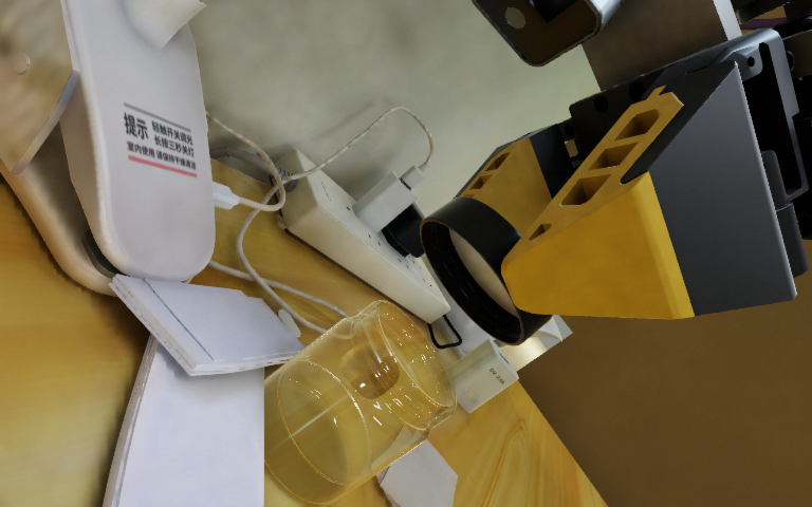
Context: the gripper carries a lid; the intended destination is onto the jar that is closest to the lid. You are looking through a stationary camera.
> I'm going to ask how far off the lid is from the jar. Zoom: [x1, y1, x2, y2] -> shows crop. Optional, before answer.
[260, 170, 560, 470]
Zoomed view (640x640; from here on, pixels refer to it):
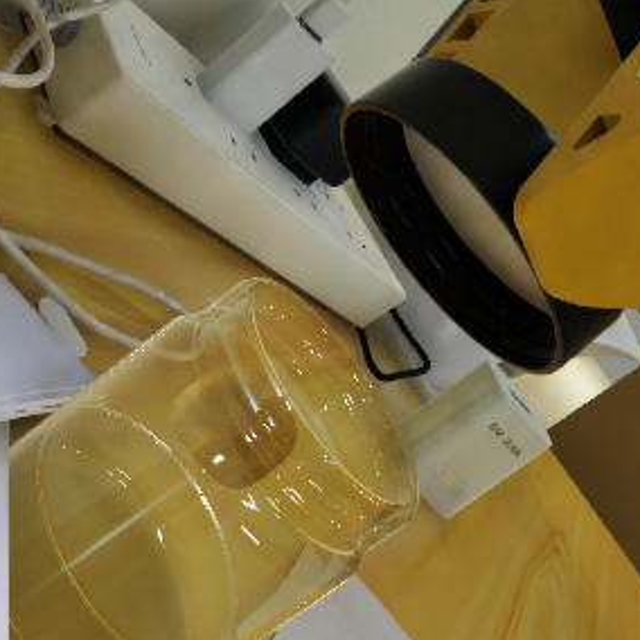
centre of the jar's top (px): [335, 388]
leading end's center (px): [438, 244]
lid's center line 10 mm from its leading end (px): [487, 206]
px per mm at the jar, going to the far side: 1.8
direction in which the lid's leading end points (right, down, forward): [-0.79, 0.56, -0.23]
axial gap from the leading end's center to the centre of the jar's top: 28 mm
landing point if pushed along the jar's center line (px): [297, 349]
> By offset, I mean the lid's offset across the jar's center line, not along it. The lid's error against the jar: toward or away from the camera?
Toward
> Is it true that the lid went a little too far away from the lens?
No
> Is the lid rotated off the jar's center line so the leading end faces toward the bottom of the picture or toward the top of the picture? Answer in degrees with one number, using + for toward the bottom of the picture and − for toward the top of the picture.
1
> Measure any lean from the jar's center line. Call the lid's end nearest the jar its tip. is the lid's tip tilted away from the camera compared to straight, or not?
no
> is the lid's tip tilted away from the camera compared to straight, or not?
no
